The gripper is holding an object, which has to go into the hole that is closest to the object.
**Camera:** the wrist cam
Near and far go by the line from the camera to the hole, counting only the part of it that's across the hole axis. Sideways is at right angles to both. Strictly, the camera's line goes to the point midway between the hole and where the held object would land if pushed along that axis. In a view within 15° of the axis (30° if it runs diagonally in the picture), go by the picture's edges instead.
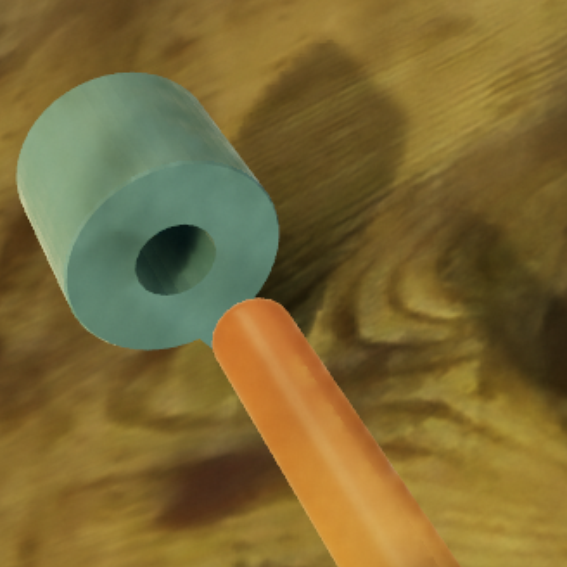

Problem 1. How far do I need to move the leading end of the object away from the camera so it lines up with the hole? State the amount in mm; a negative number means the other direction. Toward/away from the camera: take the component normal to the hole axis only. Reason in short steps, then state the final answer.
Leading end at (245, 324), hole at (176, 260)
Gap along the axis ≈ 32.4 mm
Pushed straight in, it lands at (170, 205)
Its miss has a component of 49.5 px towards the camera
Scale that way ≈ 4.73 px/mm
Offset = 49.5 / 4.73 = 10.5 mm
Final answer: 10.5
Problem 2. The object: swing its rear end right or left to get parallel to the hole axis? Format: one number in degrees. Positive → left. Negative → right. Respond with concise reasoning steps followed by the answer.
Leading end at (245, 324)
30 mm back along its center line: (335, 466)
If it were straight, that would be at (333, 465)
The difference has a component of 0.4 px right
At about 8.0 px/mm, that's 0.4 / 8.0 = 0.0 mm
Its rear end leans asin(0.0 / 30) = 0° that way
Final answer: 0
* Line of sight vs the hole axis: 40°
